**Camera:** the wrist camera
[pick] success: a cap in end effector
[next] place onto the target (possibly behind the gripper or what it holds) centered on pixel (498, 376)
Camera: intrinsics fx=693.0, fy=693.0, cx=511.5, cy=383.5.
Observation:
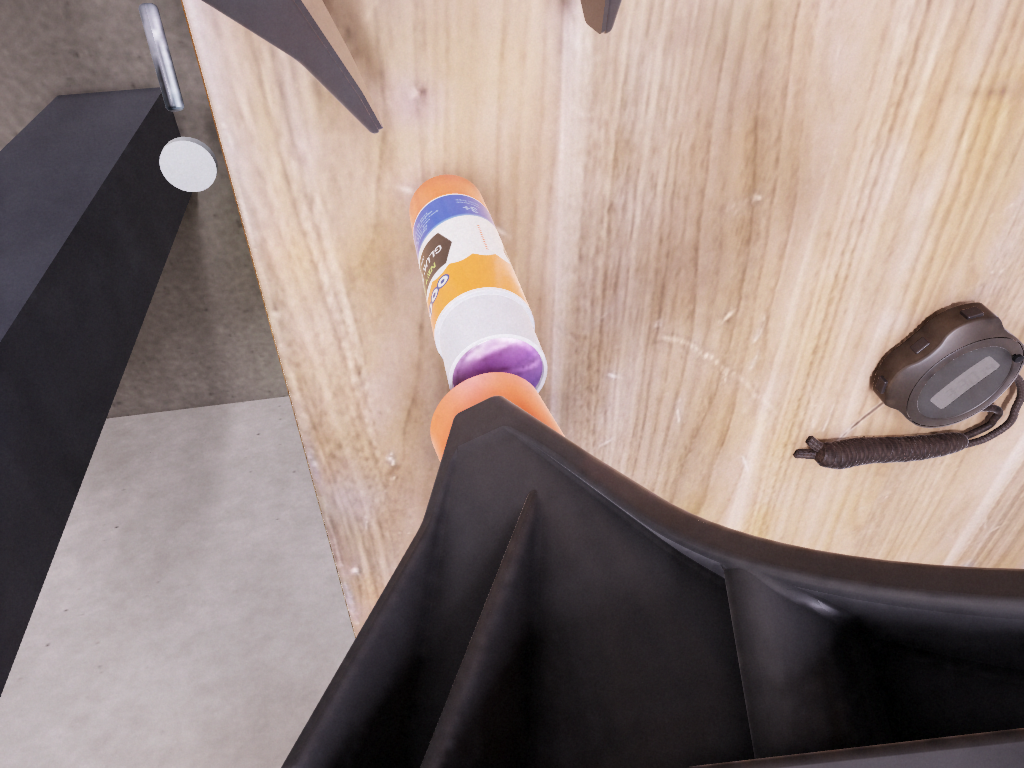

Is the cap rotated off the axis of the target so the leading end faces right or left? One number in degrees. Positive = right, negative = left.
-8

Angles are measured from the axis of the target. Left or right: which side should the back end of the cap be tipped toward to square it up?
Left

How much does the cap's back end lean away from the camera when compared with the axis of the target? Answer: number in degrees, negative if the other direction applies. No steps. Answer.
-4

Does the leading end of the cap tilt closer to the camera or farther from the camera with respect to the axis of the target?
Farther

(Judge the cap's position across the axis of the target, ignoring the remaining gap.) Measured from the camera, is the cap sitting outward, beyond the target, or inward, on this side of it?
Outward

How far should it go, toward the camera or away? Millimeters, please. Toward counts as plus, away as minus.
+2 mm
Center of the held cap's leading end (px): (487, 422)
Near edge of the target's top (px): (487, 336)
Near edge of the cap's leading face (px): (472, 376)
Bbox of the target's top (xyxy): [449, 335, 547, 414]
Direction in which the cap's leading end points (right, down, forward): [-0.31, -0.51, 0.80]
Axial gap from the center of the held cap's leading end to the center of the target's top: 12 mm
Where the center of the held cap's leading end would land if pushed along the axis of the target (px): (479, 390)
